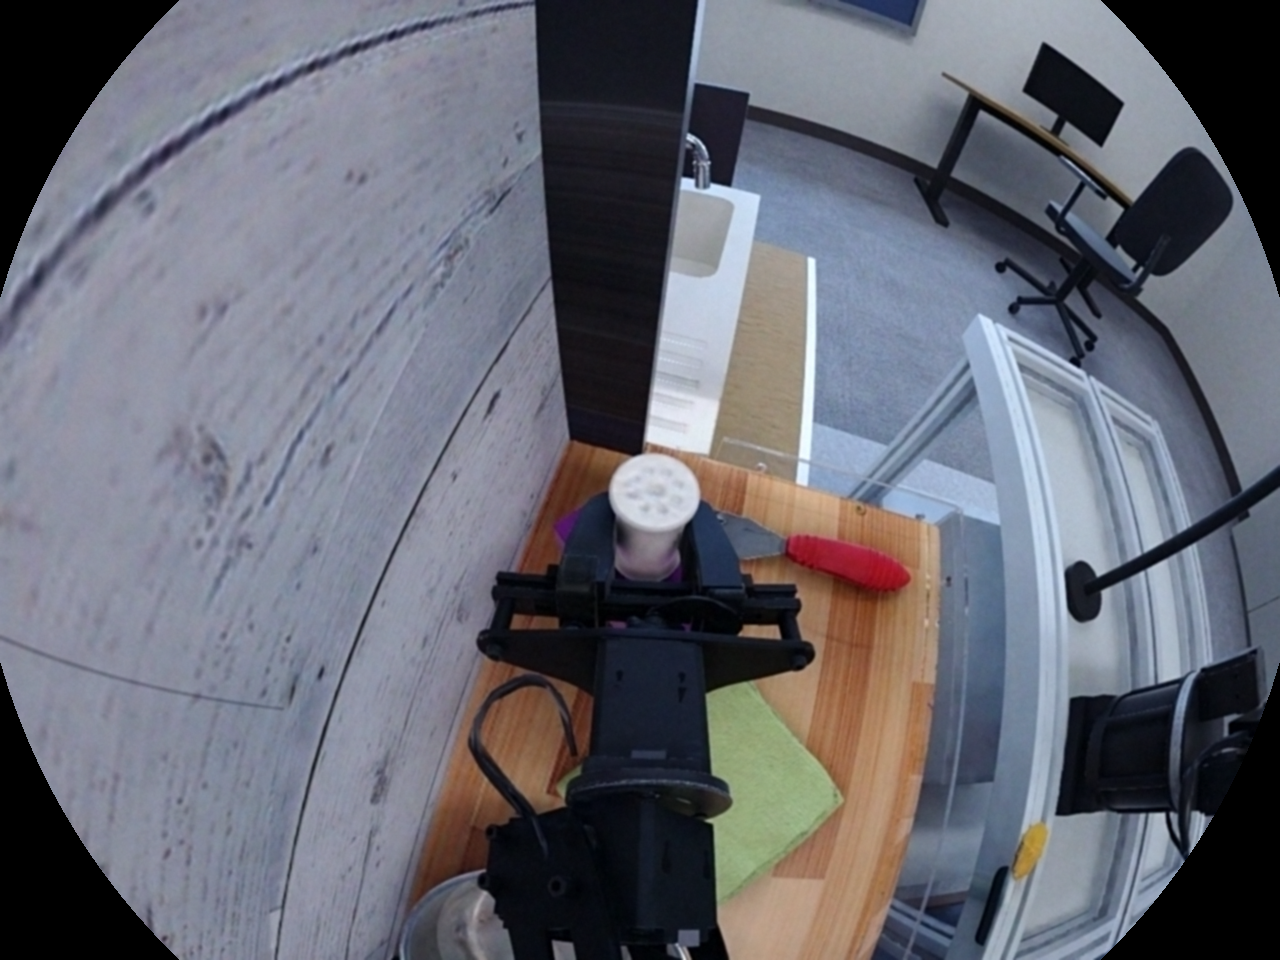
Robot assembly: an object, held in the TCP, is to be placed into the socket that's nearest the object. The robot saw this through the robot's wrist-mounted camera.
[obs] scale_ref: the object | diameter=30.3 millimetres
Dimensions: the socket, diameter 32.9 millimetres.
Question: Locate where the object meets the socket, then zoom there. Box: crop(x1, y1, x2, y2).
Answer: crop(580, 460, 730, 610)
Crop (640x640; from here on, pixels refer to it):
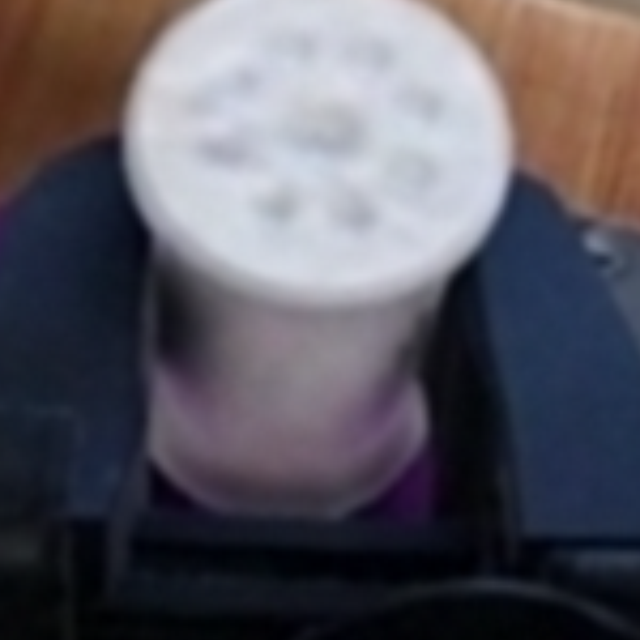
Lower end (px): [281, 386]
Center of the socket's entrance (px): [283, 374]
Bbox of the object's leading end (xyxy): [130, 252, 431, 528]
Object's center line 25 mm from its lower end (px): [297, 274]
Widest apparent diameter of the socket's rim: 323 px
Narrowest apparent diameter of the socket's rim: 301 px
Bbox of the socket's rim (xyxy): [122, 227, 443, 529]
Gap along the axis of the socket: 0.0029 m
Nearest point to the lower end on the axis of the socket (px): [285, 364]
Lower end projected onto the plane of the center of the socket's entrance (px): [279, 395]
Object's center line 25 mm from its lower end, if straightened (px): [301, 292]
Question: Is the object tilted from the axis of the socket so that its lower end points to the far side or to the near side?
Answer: Near side
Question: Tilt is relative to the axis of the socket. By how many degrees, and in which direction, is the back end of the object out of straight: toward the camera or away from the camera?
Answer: 4°, away from the camera
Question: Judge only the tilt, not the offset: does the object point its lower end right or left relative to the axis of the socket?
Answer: Right
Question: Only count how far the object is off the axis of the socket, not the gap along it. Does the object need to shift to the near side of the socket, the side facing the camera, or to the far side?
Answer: far
